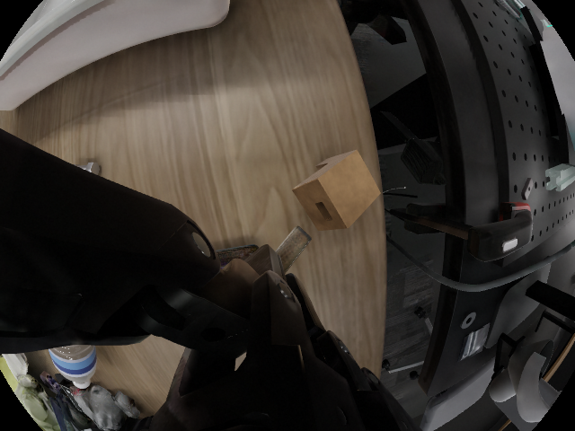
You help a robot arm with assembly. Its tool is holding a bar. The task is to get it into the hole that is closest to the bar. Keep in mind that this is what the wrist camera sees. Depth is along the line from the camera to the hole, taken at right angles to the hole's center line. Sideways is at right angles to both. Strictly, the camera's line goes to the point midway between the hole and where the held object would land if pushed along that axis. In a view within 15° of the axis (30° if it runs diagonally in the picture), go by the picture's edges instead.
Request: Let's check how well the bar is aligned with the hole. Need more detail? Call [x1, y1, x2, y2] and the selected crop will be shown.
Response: [260, 190, 360, 290]
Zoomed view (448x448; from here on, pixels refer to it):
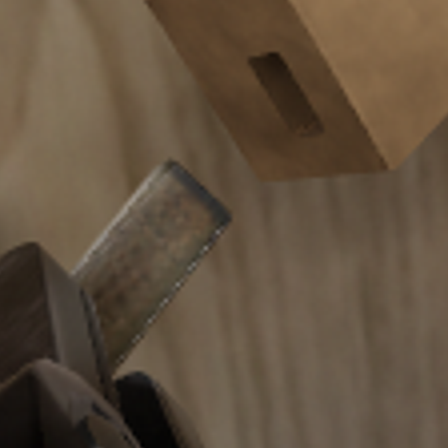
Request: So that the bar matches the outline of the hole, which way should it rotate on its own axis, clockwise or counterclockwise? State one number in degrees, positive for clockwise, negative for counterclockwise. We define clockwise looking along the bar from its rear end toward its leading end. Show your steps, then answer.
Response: Across its leading end, its midline runs from [162, 160] to [226, 220]
Matched to the hole, that would run from [167, 159] to [222, 221]
So it's rolled about 12° counterclockwise
Answer: 12
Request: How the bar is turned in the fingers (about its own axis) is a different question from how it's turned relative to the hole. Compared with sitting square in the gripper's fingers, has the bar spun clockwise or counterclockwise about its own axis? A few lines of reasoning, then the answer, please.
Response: Across its leading end, its midline runs from [162, 160] to [226, 220]
Square in the fingers, that would run from [167, 159] to [222, 221]
So it's rolled about 12° counterclockwise
Answer: Counterclockwise
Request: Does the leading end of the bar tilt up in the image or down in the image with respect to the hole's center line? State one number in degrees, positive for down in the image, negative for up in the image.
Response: -9
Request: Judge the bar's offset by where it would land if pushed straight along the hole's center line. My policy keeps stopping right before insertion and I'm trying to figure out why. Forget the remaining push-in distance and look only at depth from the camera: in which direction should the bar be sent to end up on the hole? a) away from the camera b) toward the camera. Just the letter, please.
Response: b
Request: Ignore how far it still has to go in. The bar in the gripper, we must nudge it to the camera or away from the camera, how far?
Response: To the camera, 9.5 mm.
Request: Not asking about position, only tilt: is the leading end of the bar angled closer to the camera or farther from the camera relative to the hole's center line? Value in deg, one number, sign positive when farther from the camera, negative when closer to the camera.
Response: 0
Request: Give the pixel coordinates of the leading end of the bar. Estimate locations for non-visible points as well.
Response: [195, 190]
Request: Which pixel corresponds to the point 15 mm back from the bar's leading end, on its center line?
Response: [108, 300]
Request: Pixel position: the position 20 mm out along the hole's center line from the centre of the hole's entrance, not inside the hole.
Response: [146, 219]
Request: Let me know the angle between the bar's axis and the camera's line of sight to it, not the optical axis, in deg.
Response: 64°
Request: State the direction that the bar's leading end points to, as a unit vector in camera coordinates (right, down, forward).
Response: [0.59, -0.67, 0.45]
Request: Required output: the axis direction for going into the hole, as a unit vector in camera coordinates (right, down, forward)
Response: [0.71, -0.56, 0.43]
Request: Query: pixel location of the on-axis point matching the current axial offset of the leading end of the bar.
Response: [221, 154]
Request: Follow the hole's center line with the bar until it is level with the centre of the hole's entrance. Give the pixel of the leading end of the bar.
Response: [257, 135]
